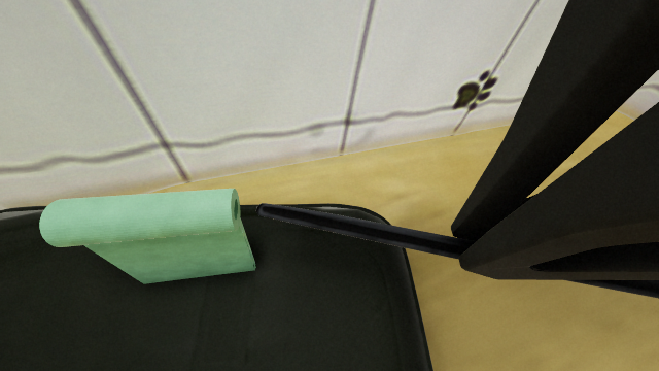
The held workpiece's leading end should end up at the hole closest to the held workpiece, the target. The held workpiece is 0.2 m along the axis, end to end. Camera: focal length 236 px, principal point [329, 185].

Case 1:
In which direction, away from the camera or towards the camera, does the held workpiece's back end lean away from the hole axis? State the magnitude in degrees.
towards, 9 degrees
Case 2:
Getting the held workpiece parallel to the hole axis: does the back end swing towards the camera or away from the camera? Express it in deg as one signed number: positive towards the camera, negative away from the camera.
-9
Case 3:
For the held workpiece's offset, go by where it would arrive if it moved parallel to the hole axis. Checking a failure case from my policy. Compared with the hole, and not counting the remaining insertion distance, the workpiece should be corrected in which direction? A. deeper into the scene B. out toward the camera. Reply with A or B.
A
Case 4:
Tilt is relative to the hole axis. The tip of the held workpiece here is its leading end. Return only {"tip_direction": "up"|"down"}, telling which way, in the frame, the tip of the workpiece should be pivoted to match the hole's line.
{"tip_direction": "down"}
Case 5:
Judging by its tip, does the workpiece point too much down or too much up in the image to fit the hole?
up
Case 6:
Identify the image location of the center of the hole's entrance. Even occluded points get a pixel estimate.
[236, 209]
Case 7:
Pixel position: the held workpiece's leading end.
[256, 208]
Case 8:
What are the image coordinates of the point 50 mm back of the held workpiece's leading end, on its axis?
[418, 241]
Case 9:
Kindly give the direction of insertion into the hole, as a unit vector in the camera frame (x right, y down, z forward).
[-0.98, 0.07, -0.18]
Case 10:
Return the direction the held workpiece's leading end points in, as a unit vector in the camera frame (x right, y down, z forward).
[-0.98, -0.20, -0.01]
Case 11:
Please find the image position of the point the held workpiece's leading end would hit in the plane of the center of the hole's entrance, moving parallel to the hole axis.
[232, 210]
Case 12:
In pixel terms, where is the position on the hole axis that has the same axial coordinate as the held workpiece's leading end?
[258, 207]
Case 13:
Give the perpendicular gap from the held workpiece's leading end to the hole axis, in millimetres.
5.0 mm
